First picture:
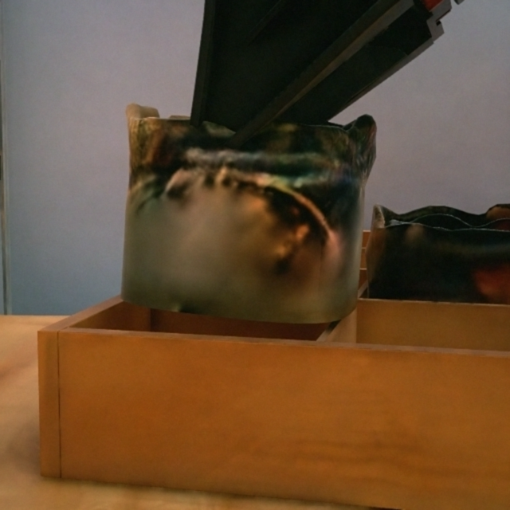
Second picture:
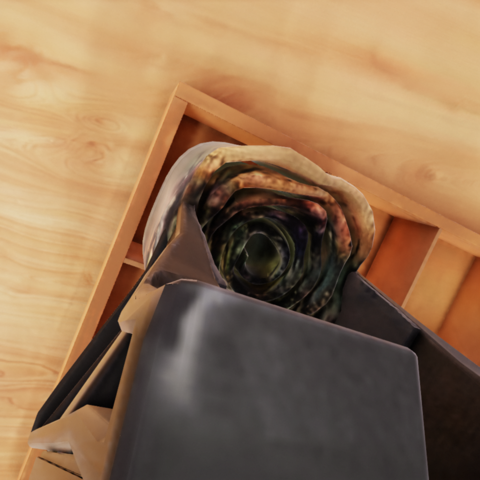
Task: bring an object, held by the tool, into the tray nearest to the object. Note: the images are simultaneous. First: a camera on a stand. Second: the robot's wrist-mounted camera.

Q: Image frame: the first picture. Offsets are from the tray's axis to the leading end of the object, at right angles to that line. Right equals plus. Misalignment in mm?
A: 8 mm
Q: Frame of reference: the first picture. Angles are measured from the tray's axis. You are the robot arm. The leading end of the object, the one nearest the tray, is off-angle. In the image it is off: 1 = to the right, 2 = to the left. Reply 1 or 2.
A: 2
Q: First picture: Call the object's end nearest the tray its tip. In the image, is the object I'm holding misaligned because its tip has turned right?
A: No
